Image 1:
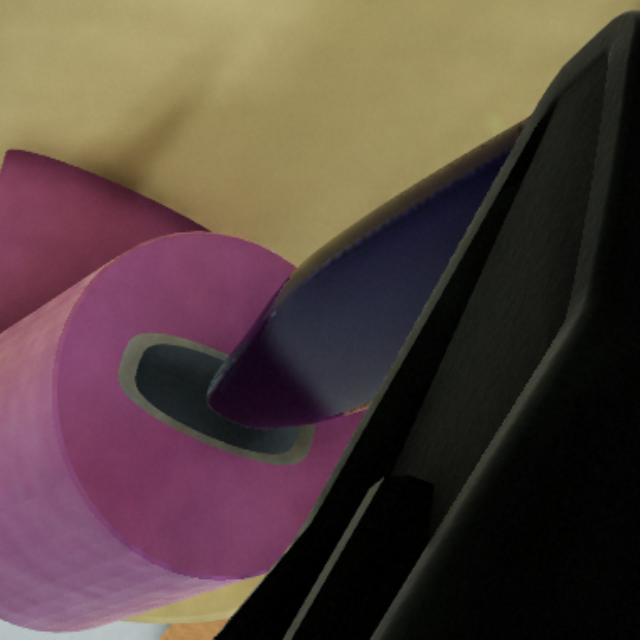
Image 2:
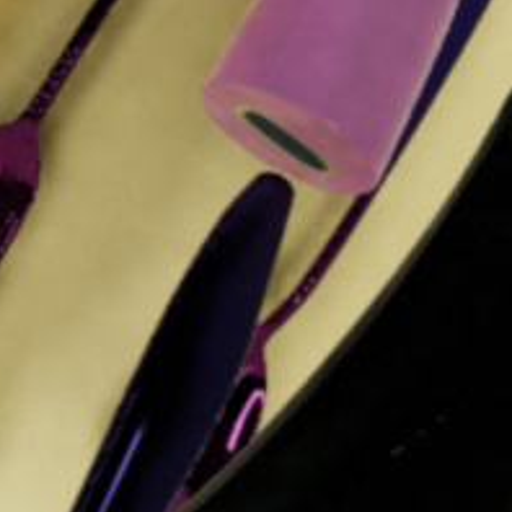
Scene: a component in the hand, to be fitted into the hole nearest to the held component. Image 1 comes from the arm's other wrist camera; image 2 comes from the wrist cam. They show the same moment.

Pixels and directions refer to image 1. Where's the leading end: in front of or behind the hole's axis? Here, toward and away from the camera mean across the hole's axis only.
In front

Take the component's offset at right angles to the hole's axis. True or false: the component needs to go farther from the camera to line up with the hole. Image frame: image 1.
True

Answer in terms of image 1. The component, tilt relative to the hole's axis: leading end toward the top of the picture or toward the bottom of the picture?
Down

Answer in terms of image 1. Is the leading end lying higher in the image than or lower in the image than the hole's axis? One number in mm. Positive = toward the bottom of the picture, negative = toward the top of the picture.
2

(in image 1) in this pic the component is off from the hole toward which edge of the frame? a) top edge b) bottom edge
b

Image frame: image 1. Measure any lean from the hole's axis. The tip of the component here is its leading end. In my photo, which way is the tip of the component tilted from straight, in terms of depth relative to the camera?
Away from the camera

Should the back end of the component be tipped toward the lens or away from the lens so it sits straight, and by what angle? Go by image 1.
Away from the lens, 4°
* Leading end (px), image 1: (234, 408)
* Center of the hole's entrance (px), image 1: (219, 399)
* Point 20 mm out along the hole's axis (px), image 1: (309, 356)
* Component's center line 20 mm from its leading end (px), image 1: (313, 359)
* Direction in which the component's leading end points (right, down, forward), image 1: [-0.46, 0.39, 0.80]
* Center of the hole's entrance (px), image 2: (286, 142)
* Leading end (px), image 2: (280, 174)
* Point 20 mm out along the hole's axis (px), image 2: (235, 234)
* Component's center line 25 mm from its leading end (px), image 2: (222, 301)
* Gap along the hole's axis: 7 mm
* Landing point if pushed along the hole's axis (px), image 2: (297, 143)
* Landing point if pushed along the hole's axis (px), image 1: (205, 422)

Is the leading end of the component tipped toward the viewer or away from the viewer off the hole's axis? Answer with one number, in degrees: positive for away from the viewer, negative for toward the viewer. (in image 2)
-2
